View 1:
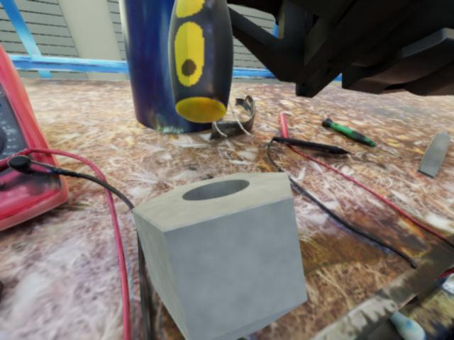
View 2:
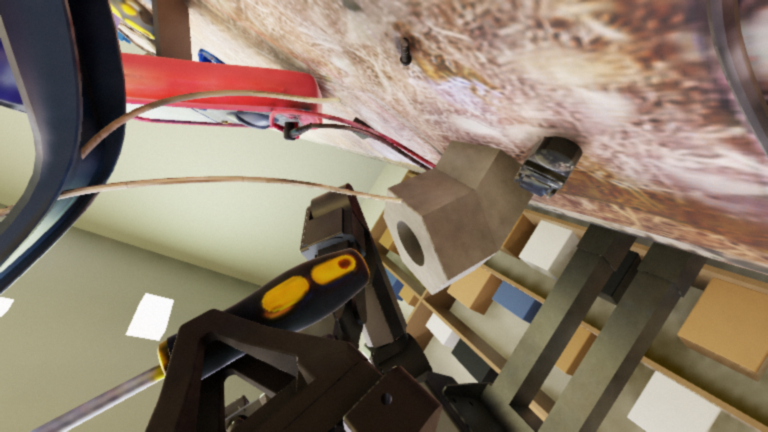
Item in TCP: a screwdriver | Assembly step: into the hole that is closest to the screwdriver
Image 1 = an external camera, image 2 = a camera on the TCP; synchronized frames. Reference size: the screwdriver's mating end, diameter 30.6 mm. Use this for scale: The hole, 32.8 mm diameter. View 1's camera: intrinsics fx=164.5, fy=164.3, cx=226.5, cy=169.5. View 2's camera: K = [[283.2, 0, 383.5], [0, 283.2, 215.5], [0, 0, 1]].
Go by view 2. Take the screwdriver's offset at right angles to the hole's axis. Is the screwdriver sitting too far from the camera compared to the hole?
No
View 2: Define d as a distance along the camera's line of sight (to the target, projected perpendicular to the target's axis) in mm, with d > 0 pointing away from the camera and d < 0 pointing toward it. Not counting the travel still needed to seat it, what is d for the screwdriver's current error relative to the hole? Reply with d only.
-2.8
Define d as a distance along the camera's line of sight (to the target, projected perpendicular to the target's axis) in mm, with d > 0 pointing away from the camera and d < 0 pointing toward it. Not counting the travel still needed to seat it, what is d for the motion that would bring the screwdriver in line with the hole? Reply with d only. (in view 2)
2.8
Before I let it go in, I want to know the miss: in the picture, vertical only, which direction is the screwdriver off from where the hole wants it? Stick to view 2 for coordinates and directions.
Up
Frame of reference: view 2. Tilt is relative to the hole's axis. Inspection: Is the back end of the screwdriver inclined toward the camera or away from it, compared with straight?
The back end is inclined 17° toward the camera.
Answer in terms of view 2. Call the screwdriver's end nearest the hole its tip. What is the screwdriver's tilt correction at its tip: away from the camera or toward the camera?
The tip needs 17° toward the camera.
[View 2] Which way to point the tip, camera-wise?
Toward the camera.
